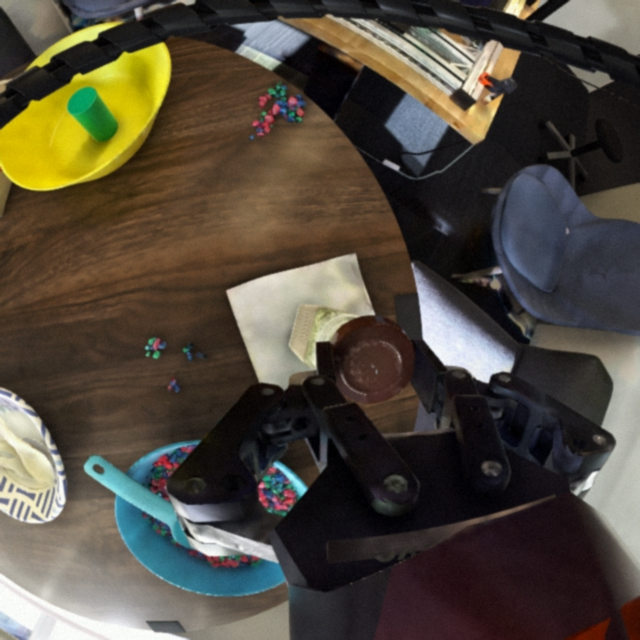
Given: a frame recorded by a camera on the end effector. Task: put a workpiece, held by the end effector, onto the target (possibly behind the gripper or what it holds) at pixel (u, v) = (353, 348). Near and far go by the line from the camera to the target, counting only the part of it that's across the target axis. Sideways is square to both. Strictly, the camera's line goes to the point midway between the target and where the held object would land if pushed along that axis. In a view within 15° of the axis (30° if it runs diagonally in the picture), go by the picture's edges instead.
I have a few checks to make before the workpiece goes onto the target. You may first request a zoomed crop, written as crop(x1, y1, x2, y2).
crop(300, 290, 430, 420)
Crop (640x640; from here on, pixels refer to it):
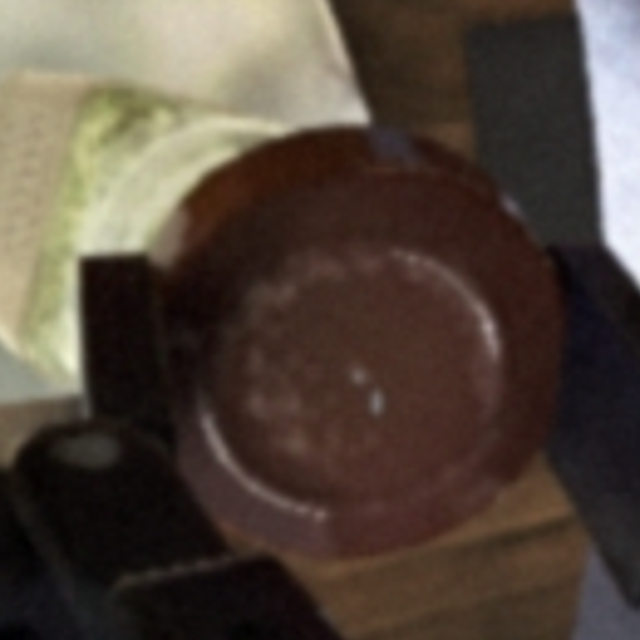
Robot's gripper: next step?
Swing the workpiece's back end 19° toward the top of the picture and 4° away from the viewer, pivoting on its leading end. Then slide it straight on.
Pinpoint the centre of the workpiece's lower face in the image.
[339, 324]
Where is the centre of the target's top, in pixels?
[261, 287]
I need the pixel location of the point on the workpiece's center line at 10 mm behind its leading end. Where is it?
[354, 367]
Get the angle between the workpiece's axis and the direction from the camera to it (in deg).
27°
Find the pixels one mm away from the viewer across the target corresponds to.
7.8
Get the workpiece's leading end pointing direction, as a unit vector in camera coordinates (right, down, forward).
[-0.02, -0.33, 0.94]
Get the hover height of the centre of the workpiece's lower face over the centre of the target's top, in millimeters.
26 mm
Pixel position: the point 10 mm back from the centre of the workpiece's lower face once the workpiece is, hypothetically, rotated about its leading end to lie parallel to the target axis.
[376, 340]
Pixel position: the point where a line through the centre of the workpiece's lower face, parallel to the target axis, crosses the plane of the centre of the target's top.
[262, 289]
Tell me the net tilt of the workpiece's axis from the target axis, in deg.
20°
